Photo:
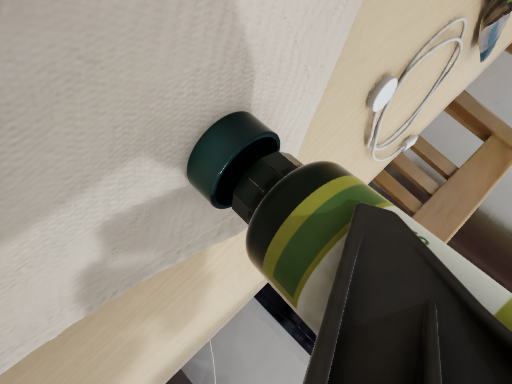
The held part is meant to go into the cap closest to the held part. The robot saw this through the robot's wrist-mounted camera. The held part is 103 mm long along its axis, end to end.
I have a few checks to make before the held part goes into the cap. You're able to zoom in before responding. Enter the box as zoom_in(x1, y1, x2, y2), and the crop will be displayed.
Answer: zoom_in(170, 50, 400, 280)
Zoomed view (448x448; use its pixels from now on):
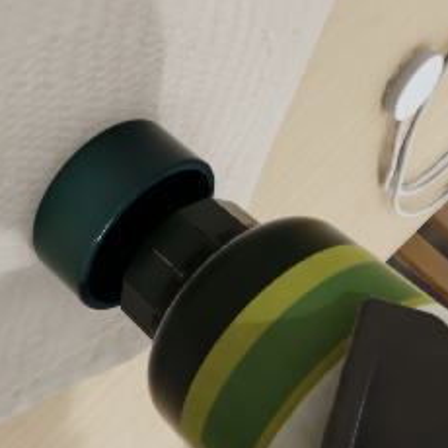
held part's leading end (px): (183, 264)
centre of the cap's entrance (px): (150, 238)
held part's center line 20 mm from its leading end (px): (247, 322)
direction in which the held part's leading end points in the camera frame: [-0.62, -0.57, 0.54]
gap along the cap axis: 8 mm
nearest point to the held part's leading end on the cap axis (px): (175, 260)
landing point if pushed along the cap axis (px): (159, 242)
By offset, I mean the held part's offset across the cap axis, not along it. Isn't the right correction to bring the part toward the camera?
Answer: Yes
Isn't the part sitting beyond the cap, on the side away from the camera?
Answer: Yes
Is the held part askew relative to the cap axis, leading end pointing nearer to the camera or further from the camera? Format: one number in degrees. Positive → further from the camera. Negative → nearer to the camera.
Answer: +10
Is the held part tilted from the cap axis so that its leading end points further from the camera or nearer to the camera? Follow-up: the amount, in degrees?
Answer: further, 10°
